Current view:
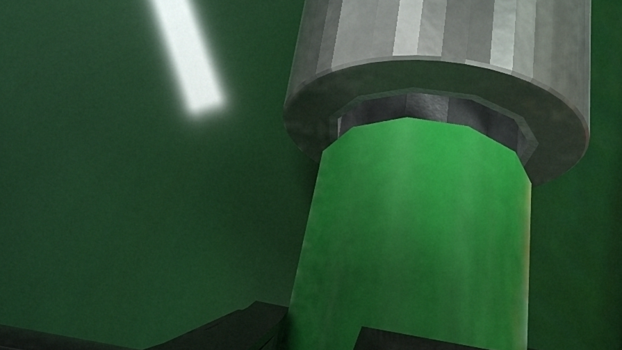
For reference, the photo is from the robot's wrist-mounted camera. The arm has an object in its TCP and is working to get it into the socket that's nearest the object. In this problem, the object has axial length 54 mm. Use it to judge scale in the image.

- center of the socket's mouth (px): (429, 142)
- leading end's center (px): (422, 180)
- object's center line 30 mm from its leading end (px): (407, 304)
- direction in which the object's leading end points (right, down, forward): [0.17, -0.85, 0.49]
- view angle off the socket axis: 64°
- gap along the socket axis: 15.8 mm
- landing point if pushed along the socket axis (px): (428, 119)
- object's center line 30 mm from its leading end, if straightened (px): (408, 310)
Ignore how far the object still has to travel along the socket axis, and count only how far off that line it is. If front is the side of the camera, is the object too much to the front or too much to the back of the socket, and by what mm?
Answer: Too much to the front, 12.1 mm.
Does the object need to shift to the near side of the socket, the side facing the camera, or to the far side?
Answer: far
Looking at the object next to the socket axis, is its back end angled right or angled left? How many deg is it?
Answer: left, 1°
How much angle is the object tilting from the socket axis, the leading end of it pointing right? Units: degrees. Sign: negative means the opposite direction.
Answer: 1
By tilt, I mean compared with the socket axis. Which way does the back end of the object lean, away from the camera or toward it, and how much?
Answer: Toward the camera, 9 degrees.
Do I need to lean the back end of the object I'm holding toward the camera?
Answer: No.
